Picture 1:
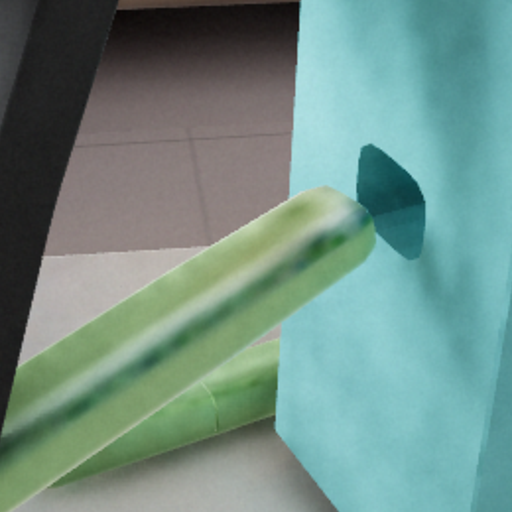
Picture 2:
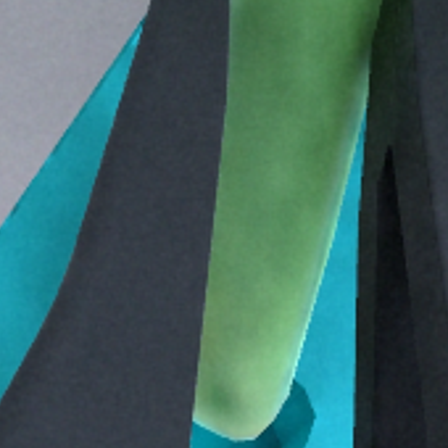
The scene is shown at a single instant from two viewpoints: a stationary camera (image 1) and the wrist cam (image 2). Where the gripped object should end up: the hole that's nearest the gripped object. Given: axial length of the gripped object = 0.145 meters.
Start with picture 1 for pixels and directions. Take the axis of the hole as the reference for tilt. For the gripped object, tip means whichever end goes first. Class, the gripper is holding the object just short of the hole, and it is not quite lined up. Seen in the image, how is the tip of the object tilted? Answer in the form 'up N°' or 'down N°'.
up 16.2°
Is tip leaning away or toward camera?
away
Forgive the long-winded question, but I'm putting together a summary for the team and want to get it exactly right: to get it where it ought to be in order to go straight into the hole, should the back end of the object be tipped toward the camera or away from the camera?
Away
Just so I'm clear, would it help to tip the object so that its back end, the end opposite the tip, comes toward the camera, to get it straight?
No
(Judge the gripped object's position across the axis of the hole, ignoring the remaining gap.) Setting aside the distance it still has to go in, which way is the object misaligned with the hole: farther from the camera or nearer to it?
Nearer
